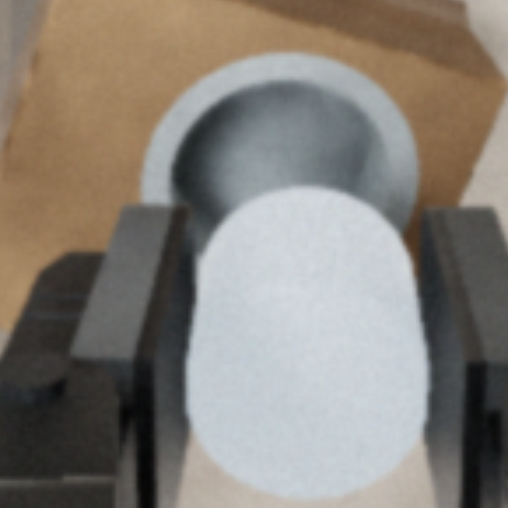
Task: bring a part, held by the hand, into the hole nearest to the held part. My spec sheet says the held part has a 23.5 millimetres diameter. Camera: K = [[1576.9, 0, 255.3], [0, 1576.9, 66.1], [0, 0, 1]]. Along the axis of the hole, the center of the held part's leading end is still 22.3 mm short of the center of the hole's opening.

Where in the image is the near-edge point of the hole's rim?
(251, 85)

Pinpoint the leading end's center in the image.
(305, 287)

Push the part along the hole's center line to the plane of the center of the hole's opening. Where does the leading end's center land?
(280, 201)

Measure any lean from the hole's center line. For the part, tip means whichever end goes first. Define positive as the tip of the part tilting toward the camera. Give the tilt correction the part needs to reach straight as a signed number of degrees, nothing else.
5

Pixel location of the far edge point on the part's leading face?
(332, 381)

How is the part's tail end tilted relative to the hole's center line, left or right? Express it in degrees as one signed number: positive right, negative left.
-6

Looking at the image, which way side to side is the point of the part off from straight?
Right

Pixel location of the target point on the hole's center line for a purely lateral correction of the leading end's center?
(306, 269)

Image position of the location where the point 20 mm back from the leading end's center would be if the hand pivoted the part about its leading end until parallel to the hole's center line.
(334, 384)

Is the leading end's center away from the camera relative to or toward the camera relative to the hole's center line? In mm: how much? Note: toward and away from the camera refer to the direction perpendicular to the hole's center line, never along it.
away, 2 mm

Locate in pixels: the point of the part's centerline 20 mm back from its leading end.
(307, 374)

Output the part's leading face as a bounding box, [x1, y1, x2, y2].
[198, 187, 413, 384]

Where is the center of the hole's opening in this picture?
(281, 184)

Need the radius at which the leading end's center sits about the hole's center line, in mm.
2 mm
